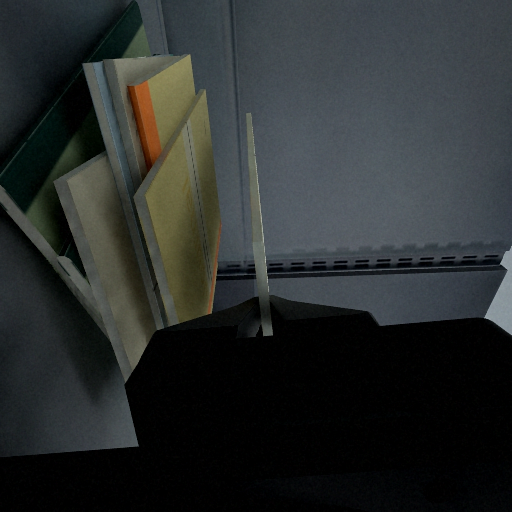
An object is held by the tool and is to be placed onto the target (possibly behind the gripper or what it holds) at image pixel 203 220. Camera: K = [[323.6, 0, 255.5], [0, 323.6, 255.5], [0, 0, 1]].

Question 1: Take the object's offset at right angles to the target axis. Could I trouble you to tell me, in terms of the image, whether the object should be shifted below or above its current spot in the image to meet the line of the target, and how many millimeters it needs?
Above, 13.0 mm
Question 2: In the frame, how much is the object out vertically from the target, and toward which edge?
13.0 mm, toward the bottom edge
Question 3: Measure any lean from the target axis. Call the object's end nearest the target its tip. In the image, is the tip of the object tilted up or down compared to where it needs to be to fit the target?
down
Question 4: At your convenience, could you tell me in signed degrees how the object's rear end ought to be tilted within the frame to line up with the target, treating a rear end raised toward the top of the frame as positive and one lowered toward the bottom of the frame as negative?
-3°
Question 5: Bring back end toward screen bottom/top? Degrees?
Toward screen bottom, 3°
